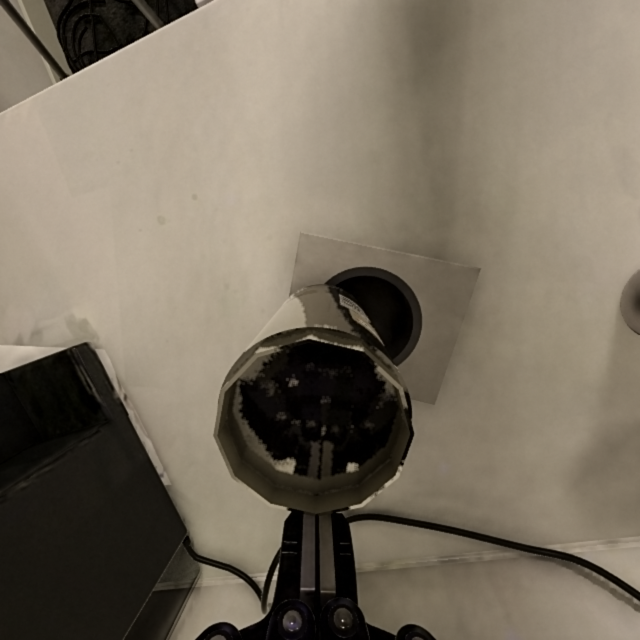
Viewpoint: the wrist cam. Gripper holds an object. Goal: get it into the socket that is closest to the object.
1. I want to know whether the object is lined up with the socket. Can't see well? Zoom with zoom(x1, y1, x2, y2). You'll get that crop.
zoom(130, 200, 450, 520)
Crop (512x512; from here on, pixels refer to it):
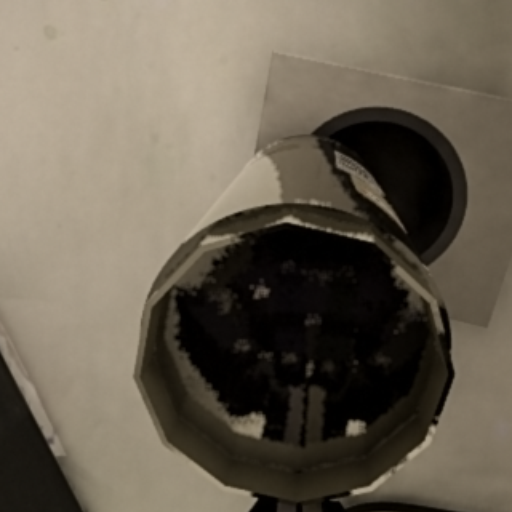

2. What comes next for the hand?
Tilt the object's back end 5.8° left, pivoting on its leading end. Move the object 32.9 mm right and 5.4 mm up in the image. Then guide it straight in.

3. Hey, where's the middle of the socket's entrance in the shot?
(374, 197)

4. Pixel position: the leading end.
(306, 209)

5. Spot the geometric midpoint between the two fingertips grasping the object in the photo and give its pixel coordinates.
(294, 505)

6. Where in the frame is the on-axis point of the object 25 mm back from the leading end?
(305, 224)

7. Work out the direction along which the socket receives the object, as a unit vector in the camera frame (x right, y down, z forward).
[0.13, -0.23, 0.96]

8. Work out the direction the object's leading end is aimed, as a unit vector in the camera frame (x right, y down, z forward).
[0.03, -0.24, 0.97]

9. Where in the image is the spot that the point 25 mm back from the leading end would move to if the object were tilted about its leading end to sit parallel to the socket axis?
(299, 224)

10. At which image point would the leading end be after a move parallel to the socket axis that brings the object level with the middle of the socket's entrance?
(308, 205)
